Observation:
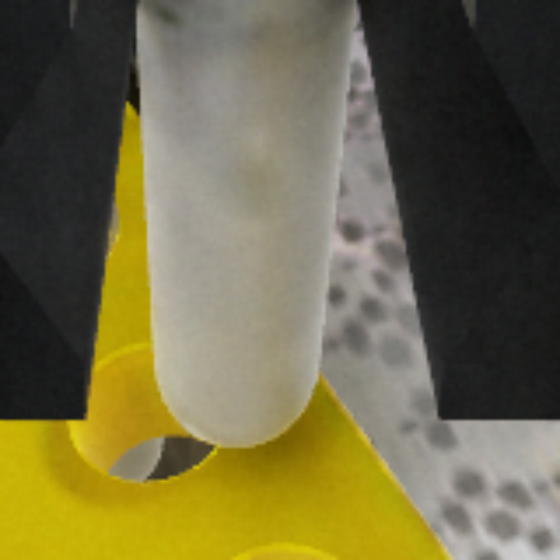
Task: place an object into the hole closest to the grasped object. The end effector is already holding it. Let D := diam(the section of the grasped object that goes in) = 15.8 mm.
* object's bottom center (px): [235, 397]
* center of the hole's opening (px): [151, 409]
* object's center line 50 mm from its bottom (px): [246, 23]
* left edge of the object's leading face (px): [169, 406]
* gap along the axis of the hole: 4.2 mm
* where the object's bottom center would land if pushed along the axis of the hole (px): [238, 420]
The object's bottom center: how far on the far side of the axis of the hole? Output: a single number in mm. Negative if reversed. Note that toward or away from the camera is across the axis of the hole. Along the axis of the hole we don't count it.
-3.2
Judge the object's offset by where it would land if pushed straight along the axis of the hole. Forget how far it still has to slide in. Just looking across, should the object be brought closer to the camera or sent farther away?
farther away
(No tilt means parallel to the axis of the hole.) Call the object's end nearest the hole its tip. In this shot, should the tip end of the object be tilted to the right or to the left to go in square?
It should be tilted to the right.
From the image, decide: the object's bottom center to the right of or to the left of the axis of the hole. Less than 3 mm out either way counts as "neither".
right
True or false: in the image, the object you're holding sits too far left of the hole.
False
